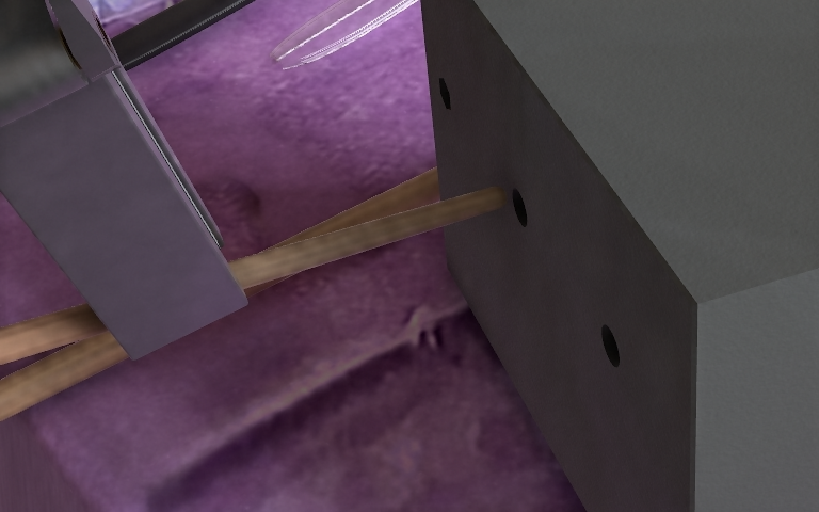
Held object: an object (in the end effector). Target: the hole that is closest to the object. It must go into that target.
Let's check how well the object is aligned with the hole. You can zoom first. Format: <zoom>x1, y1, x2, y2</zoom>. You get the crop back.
<zoom>370, 100, 560, 290</zoom>
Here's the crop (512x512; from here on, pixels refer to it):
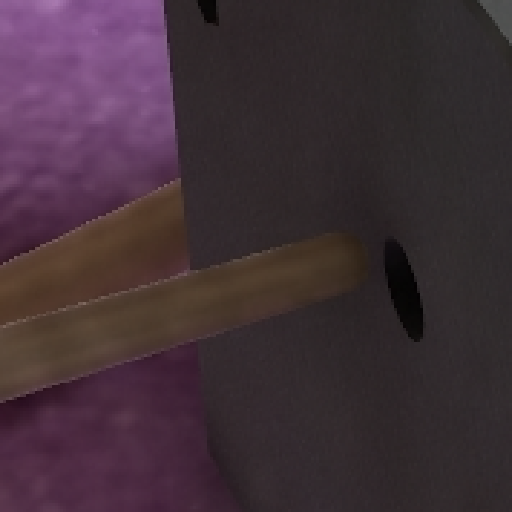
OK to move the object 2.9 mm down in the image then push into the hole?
Yes. It's already straight, so go ahead.
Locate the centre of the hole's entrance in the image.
x=403, y=289
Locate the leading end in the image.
x=364, y=254
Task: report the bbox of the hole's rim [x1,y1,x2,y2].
[383, 237, 424, 342]
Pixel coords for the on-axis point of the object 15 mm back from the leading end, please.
x=152, y=318
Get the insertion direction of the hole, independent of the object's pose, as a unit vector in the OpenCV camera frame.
[0.94, -0.27, 0.19]
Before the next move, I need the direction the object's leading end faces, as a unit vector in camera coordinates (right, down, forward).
[0.94, -0.28, 0.20]
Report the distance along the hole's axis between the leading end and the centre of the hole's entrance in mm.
1.9 mm
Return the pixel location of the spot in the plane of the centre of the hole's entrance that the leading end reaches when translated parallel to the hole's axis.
x=391, y=247
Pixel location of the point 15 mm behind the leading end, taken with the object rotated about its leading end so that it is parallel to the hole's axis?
x=150, y=314
